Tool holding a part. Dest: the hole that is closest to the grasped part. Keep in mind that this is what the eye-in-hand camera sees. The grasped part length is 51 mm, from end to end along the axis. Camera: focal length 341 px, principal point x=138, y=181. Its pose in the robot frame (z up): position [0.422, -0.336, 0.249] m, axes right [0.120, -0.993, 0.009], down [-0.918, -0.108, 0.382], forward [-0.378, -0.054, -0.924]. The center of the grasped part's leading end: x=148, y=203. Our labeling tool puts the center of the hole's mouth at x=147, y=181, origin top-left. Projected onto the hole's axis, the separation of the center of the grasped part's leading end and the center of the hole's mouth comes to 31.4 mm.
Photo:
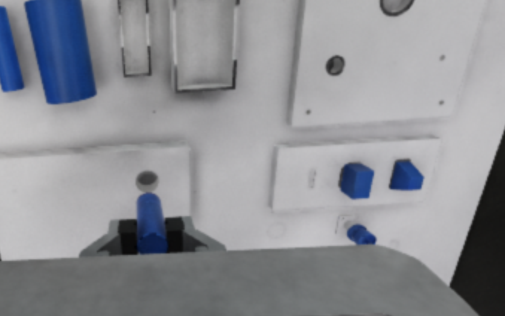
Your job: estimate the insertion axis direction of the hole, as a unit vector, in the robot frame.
[0.00, 0.00, -1.00]
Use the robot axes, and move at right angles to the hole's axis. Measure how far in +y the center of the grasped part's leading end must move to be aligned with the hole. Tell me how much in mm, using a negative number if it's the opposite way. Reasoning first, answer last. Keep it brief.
Move right ≈ 0.3 mm, along [0.21, -0.98, 0.00]
Move away from the camera ≈ -2.1 mm, along [-0.98, -0.21, 0.00]
y: 0.3 × -0.98 + -2.1 × -0.21 = 0.1 mm
=> 0.1
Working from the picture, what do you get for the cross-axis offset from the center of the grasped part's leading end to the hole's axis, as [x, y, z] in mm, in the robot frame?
[2.1, 0.2, 0.0]
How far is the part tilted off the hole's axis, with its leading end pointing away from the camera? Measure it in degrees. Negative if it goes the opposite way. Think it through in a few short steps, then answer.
If it were straight, the part would be seen about 26° from end-on
It's seen about 26° from end-on
Its tail end leans 26 - 26 = 0°
=> 0
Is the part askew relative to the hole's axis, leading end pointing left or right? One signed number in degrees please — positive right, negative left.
0
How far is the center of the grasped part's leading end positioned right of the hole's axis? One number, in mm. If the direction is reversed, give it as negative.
-0.3
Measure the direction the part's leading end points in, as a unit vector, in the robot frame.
[-0.01, 0.00, -1.00]
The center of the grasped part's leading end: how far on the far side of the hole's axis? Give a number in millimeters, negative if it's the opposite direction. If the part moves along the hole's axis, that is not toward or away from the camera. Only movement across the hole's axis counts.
2.1
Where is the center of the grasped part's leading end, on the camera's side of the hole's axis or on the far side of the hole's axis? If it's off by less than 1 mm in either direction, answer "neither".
far side
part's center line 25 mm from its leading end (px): x=150, y=222
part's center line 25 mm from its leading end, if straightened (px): x=150, y=222
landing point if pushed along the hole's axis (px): x=147, y=184
